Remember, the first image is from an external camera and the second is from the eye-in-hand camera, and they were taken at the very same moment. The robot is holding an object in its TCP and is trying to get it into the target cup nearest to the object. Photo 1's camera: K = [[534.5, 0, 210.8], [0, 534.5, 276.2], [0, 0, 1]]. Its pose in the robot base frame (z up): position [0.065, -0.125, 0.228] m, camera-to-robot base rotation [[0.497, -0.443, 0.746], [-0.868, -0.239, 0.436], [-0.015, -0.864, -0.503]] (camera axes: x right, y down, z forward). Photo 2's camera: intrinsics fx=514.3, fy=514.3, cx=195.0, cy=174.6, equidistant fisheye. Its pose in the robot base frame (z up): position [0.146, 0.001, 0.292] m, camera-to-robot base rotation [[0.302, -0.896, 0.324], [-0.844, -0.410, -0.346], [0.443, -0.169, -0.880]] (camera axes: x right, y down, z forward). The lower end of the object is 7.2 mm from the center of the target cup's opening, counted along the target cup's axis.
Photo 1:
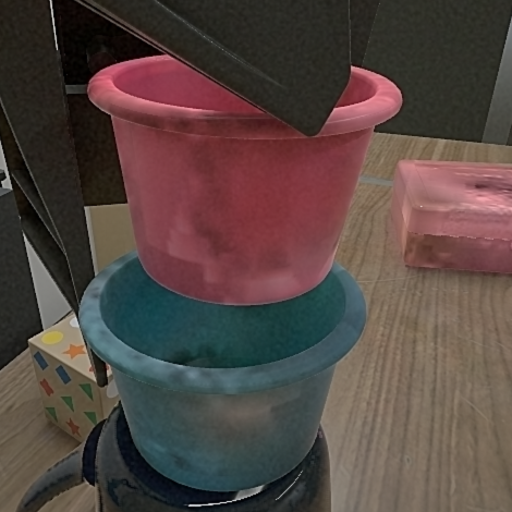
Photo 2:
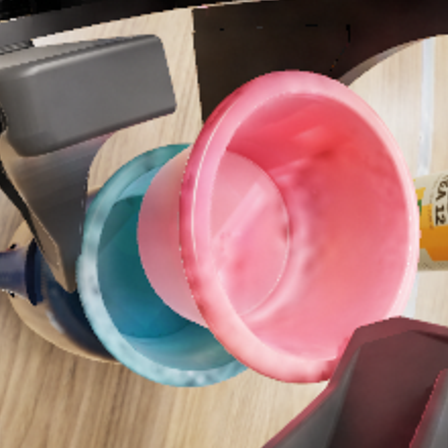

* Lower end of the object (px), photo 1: (234,252)
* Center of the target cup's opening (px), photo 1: (221,290)
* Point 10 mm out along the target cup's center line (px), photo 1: (221,257)
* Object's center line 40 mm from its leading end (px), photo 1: (242,105)
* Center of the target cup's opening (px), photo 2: (201,264)
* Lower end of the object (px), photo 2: (219,234)
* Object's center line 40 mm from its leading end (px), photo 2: (309,226)
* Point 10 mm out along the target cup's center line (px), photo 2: (217,264)
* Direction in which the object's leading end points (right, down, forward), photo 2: [-0.48, 0.14, 0.87]
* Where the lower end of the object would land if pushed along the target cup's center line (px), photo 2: (208,236)
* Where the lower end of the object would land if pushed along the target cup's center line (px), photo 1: (234,275)
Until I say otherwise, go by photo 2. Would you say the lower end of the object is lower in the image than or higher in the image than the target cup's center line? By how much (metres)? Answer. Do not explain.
Higher, 0.0085 m
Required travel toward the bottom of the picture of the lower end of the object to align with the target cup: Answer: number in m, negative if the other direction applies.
0.0085
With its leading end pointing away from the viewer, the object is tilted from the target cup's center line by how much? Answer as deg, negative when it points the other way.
-2
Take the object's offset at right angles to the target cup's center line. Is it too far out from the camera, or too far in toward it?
Too far out from the camera, 3.2 mm.
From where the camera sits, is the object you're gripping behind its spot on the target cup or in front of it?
Behind
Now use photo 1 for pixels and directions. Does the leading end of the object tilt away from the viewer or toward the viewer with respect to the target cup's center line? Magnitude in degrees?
Away, 2°
